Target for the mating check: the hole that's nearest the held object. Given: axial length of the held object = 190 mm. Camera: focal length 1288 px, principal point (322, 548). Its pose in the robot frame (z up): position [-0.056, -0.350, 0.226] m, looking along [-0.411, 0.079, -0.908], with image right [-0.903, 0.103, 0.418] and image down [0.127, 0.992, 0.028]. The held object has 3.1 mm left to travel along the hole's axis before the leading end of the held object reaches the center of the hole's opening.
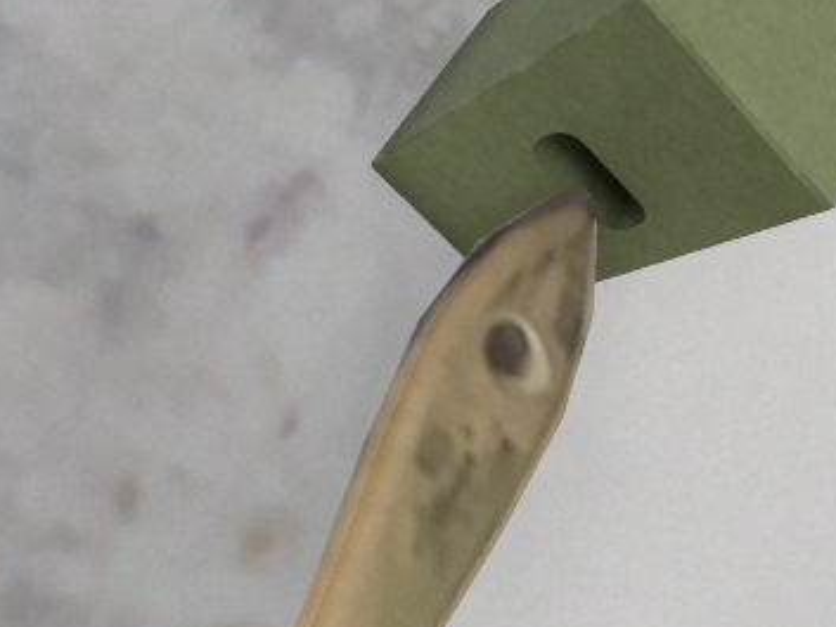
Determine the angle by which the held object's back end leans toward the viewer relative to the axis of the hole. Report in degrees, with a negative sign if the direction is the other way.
+15

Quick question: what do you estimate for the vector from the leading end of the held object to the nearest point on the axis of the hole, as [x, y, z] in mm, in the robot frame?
[-0.2, 0.2, -0.4]

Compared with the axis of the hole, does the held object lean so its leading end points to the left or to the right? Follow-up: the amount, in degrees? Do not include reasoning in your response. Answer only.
7 deg left

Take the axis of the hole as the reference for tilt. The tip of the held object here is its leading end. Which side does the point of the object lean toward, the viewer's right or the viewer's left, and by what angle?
The viewer's left, 7°

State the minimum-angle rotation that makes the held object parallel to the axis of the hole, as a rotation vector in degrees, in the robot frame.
[-12, 12, -2]

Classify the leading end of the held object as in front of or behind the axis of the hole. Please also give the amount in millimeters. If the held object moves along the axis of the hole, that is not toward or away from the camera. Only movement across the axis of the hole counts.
0.5 mm in front
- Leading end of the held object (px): (577, 196)
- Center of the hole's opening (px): (588, 182)
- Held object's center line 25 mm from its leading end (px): (518, 320)
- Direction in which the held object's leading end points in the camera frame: [0.40, -0.78, 0.47]
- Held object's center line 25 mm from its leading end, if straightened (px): (482, 330)
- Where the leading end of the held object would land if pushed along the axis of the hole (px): (588, 180)
